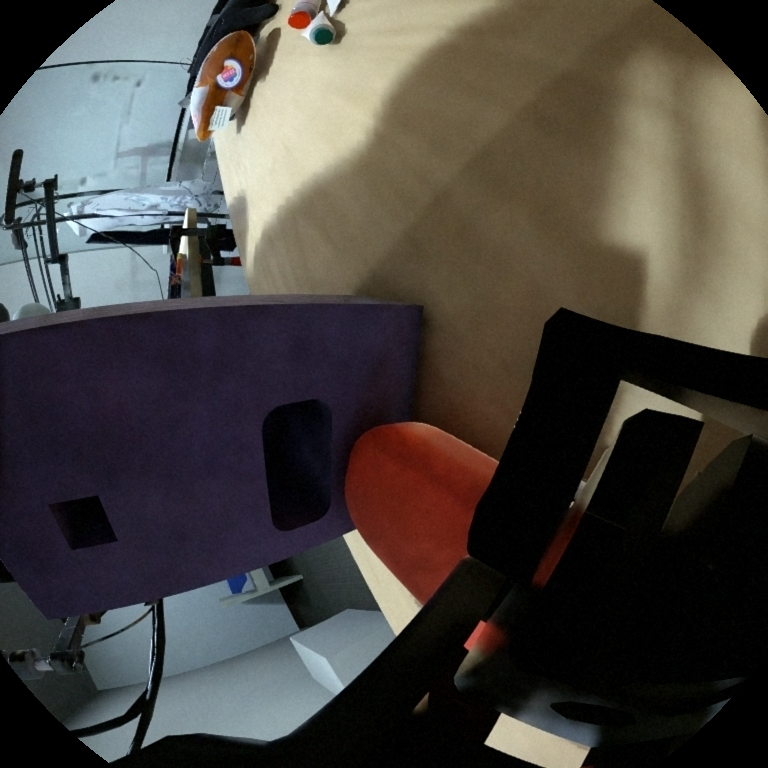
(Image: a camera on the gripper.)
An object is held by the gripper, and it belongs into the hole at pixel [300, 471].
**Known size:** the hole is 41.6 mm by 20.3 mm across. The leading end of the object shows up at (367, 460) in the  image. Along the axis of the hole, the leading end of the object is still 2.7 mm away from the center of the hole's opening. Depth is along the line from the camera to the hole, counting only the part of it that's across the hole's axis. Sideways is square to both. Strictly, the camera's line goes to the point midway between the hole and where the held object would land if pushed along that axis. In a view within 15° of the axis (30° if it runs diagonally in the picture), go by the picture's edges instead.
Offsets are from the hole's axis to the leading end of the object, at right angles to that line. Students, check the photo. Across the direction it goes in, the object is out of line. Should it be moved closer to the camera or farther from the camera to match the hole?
Closer

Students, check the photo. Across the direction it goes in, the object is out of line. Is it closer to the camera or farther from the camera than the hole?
Farther

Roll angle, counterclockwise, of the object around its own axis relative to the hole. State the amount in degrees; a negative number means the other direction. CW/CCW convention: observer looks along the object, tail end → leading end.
-6.7

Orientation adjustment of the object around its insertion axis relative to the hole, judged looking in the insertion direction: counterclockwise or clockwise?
counterclockwise

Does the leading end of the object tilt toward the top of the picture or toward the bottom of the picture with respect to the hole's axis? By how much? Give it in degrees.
Up, 4.3°

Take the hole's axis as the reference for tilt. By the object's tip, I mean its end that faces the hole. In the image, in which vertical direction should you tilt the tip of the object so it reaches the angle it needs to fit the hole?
Down

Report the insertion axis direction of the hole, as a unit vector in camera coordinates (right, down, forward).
[-0.64, -0.29, 0.71]

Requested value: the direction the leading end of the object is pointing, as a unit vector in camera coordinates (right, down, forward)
[-0.60, -0.36, 0.71]

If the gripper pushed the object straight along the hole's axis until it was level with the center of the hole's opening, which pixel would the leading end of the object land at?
(362, 457)
